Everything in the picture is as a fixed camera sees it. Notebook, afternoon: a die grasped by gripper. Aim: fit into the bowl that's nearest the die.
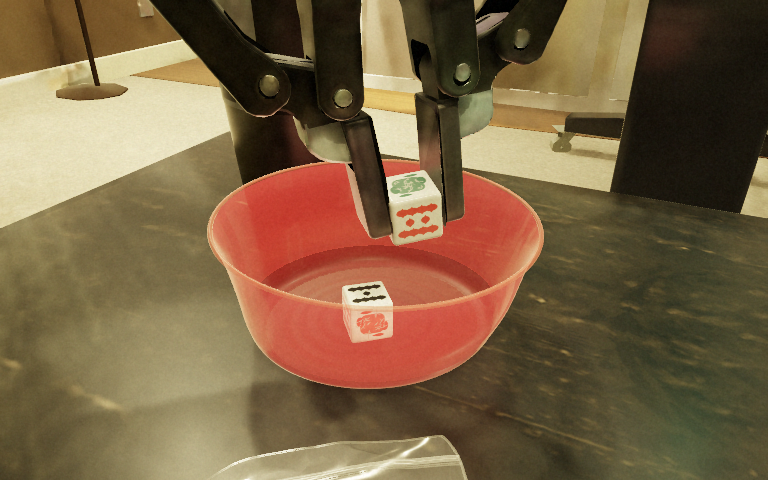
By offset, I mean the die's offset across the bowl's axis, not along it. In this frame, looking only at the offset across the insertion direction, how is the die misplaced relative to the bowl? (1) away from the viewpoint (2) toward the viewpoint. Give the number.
2
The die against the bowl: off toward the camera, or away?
toward the camera
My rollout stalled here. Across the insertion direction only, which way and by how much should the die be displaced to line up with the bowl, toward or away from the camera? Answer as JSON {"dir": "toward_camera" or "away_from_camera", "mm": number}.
{"dir": "away_from_camera", "mm": 25.9}
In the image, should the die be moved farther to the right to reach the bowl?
No
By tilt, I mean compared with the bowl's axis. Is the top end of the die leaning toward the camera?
Yes
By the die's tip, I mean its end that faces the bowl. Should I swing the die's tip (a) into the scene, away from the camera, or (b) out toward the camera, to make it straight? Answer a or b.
b
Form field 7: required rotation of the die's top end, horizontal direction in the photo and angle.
Right, 6°
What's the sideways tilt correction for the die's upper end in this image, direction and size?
Right, 6°
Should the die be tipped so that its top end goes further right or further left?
right
